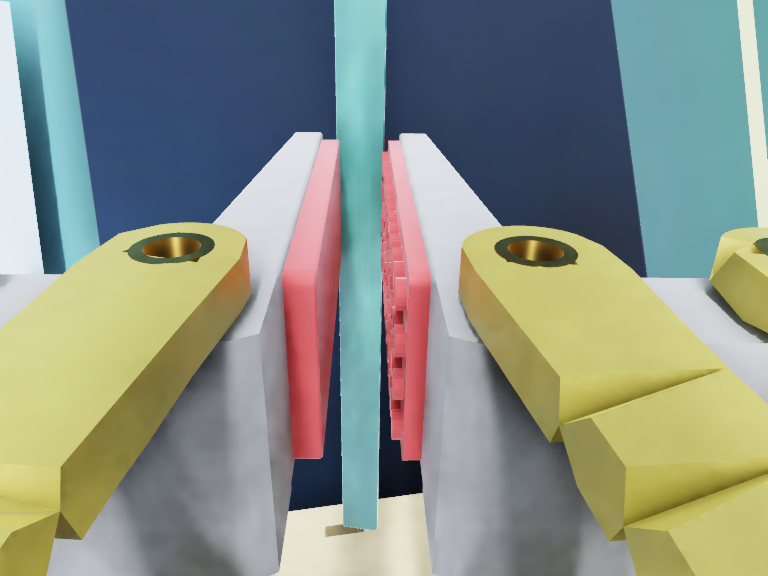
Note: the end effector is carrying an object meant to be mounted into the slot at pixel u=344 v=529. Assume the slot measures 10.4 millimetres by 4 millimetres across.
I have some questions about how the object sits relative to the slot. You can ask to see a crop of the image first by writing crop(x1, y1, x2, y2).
crop(250, 366, 460, 576)
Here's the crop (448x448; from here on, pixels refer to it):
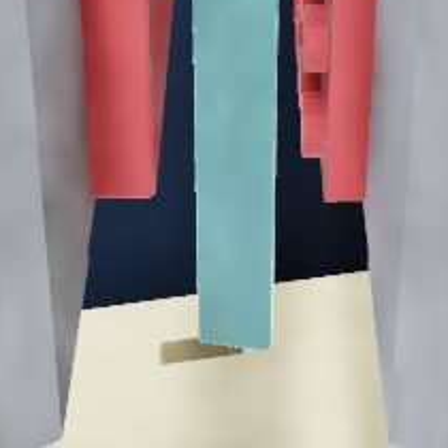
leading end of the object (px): (235, 341)
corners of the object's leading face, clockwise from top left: (201, 330), (272, 340), (270, 352), (198, 342)
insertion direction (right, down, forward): [0.13, 0.94, 0.33]
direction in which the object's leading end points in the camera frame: [-0.02, 0.90, 0.44]
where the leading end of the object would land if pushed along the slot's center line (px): (251, 431)
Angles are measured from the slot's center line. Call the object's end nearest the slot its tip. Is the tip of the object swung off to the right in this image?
No.
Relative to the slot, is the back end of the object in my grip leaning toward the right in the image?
Yes
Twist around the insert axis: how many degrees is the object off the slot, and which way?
12°, clockwise
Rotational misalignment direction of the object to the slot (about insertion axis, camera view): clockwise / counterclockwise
clockwise
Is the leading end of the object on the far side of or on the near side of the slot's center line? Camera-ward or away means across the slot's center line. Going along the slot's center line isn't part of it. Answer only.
near side
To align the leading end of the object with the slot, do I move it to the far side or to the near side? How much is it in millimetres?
15.3 mm to the far side
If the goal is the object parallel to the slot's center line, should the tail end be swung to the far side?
yes
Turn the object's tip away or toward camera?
toward
